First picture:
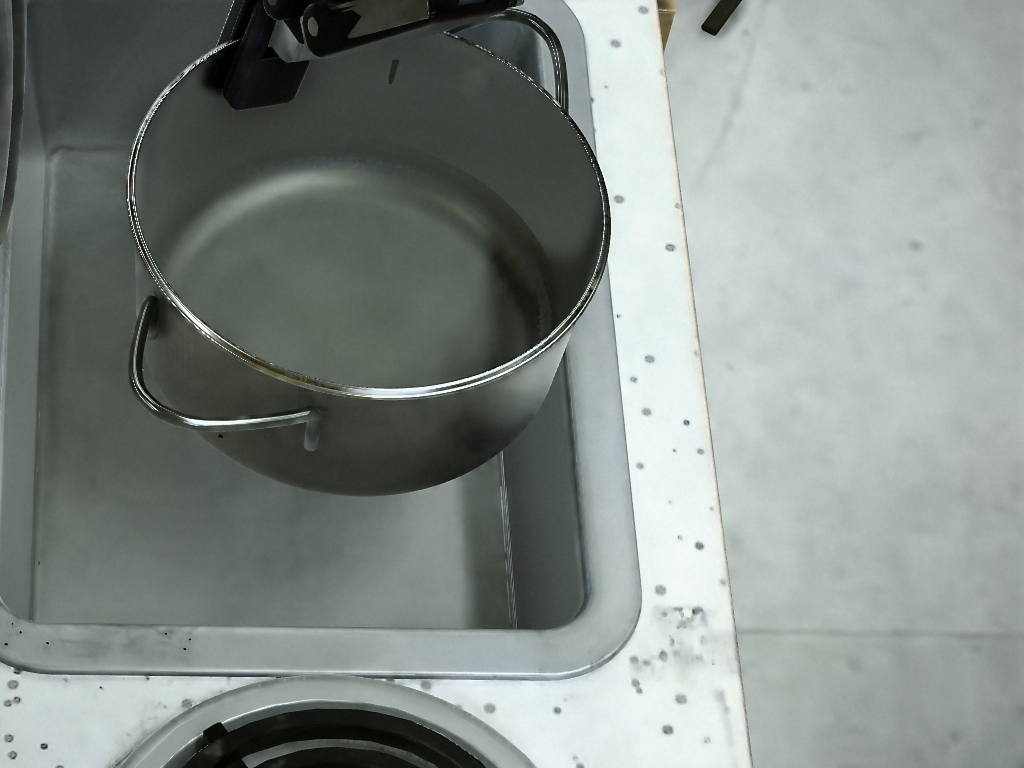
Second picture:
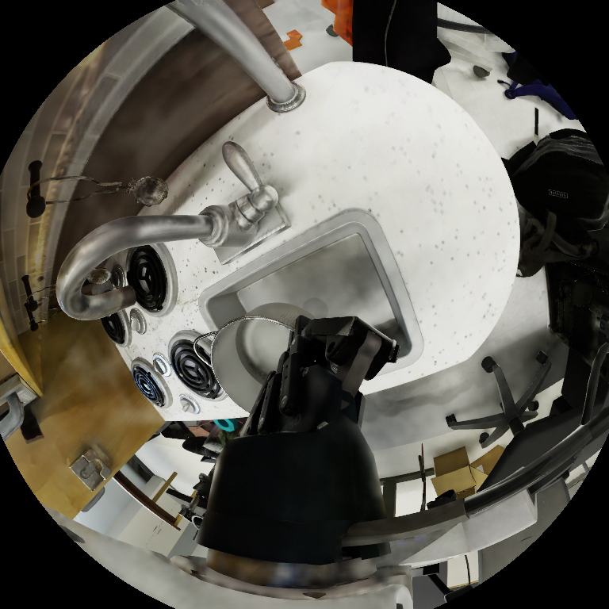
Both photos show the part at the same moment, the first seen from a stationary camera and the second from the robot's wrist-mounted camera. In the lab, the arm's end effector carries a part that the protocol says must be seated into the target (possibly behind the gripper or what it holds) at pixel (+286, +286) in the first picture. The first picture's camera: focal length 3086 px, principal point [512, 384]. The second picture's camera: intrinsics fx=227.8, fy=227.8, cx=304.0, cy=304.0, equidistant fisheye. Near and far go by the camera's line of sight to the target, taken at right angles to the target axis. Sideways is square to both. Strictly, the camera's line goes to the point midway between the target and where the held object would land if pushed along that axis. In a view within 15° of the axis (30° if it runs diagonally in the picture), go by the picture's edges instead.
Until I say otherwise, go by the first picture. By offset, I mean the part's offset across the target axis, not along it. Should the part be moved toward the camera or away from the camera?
away from the camera
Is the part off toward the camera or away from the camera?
toward the camera
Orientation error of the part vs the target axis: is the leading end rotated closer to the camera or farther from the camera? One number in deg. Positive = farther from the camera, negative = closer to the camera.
0
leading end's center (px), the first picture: [346, 335]
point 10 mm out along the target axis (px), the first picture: [289, 265]
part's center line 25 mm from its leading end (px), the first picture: [356, 281]
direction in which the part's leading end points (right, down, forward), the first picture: [-0.15, 0.58, 0.80]
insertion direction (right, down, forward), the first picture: [-0.14, 0.57, 0.81]
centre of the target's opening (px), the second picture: [298, 327]
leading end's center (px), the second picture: [285, 347]
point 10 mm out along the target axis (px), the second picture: [296, 330]
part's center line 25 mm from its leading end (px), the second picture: [278, 358]
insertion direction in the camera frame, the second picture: [0.25, -0.32, 0.91]
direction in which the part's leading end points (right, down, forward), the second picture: [0.25, -0.33, 0.91]
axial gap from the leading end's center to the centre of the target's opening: 8.9 mm
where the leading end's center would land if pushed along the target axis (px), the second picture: [288, 344]
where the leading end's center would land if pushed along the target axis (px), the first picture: [343, 353]
